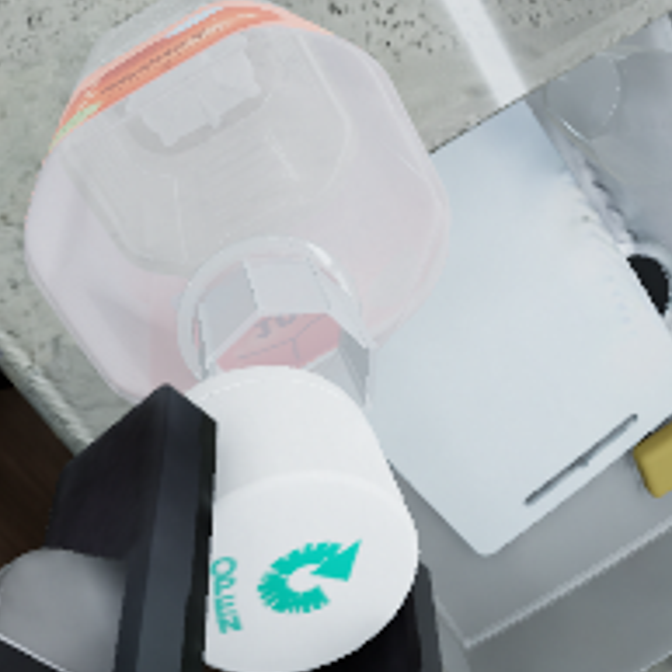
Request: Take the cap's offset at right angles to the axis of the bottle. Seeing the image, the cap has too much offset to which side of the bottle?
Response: The left
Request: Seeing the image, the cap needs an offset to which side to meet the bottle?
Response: The right
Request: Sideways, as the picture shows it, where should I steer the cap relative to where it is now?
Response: Further right
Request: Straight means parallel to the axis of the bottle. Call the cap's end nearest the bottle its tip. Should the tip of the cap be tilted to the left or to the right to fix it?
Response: The tip should be tilted to the right.
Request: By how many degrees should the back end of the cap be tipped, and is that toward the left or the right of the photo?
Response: 5°, toward the left.
